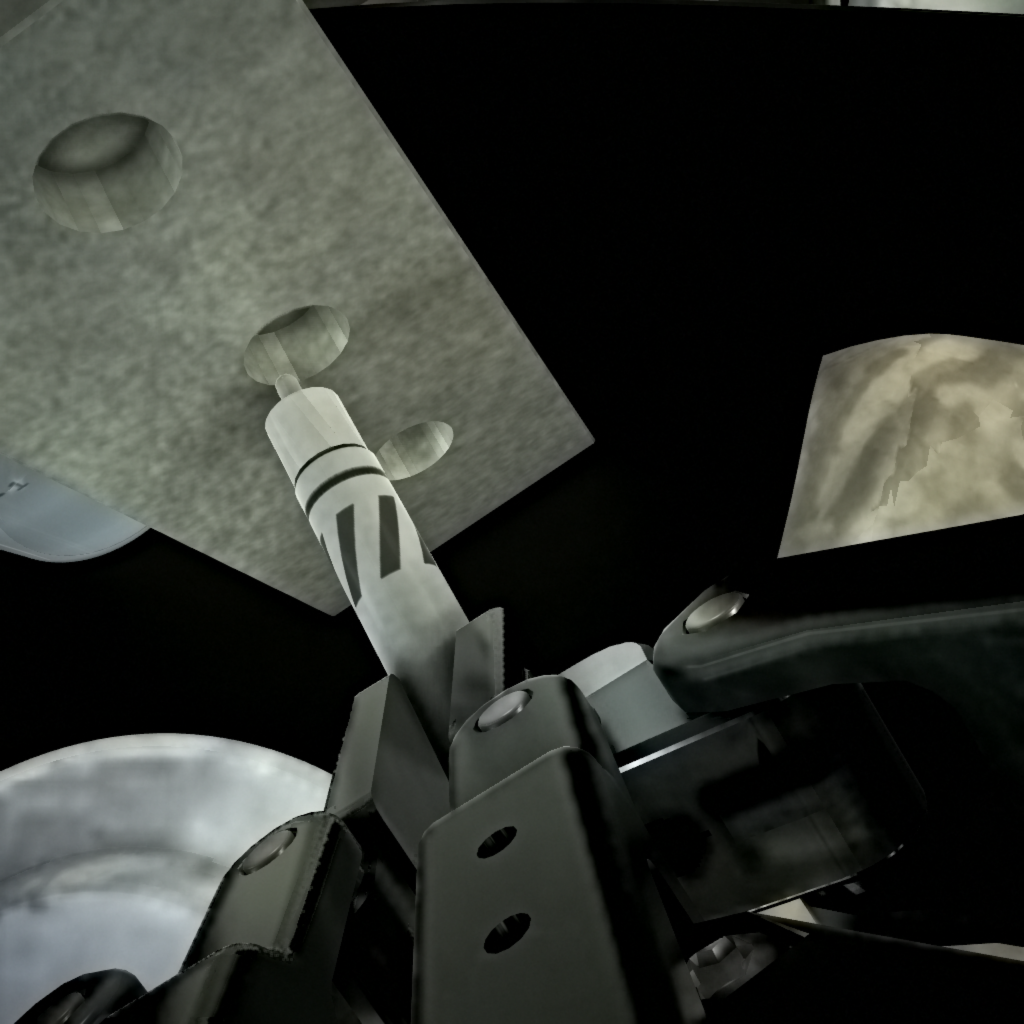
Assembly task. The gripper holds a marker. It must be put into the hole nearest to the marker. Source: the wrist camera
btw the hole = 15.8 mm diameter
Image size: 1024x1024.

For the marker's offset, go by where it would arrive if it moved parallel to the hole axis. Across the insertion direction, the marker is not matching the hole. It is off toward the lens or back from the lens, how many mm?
Back from the lens, 1.5 mm.
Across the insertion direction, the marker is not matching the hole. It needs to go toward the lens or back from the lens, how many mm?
Toward the lens, 1.5 mm.
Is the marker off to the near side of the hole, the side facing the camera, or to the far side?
far
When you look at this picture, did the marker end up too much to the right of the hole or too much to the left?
left
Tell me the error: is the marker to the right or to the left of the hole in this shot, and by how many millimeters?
To the left, 3.9 millimeters
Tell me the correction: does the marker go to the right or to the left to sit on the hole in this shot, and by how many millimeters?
To the right, 3.9 millimeters
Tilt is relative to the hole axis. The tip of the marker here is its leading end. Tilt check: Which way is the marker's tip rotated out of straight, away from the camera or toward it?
The tip is rotated 2° away from the camera.
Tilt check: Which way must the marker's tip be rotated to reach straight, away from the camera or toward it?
The tip must be rotated 2° toward the camera.
